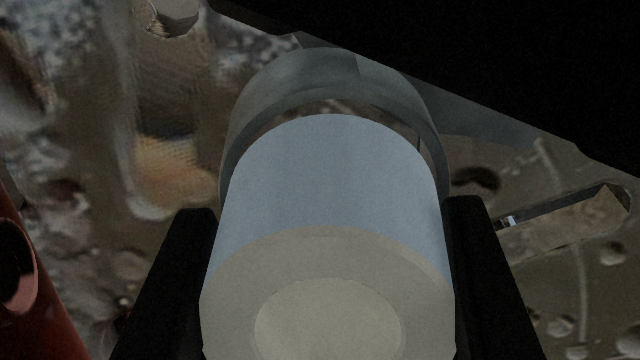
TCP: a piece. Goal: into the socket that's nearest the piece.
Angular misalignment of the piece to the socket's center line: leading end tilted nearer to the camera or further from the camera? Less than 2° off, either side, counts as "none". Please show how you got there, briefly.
Leading end at (332, 202)
30 mm back along its center line: (327, 326)
If it were straight, that would be at (343, 313)
The difference has a component of 13.1 px further from the camera
At about 6.08 px/mm, that's 13.1 / 6.08 = 2.2 mm
Its tail end leans asin(2.2 / 30) = 4° that way, so its leading end points nearer to the camera
=> nearer
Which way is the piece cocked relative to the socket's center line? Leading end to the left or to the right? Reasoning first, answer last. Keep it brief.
Leading end at (332, 202)
30 mm back along its center line: (327, 326)
If it were straight, that would be at (343, 313)
The difference has a component of 16.6 px to the left
At about 7.59 px/mm, that's 16.6 / 7.59 = 2.2 mm
Its tail end leans asin(2.2 / 30) = 4° that way, so its leading end points to the right
=> right
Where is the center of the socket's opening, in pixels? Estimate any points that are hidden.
(335, 195)
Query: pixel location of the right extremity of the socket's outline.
(437, 184)
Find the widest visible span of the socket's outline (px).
204
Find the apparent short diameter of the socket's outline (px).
180
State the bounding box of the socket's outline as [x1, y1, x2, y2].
[232, 99, 436, 278]
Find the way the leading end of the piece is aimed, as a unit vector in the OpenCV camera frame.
[0.03, -0.53, 0.85]
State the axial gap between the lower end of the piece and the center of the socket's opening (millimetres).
2.7
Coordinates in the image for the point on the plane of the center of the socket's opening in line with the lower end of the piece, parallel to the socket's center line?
(331, 194)
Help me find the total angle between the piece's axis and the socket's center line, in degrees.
6
